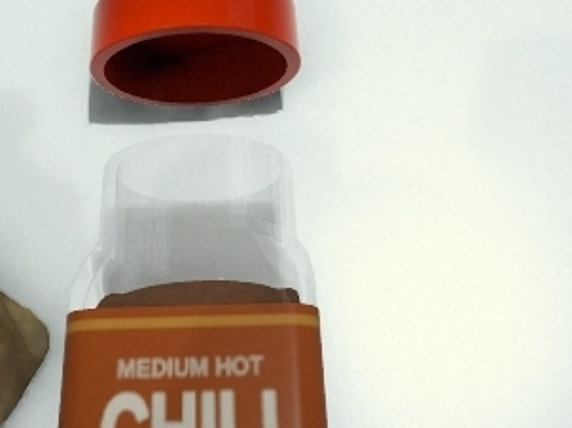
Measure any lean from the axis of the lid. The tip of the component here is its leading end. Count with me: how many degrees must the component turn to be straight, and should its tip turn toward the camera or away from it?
5.9 degrees, toward the camera.

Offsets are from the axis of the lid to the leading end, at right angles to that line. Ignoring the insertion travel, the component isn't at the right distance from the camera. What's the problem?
It's too far from the camera.

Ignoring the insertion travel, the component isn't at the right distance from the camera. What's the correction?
Bring it closer to the camera.

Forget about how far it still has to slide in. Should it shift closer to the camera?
Yes
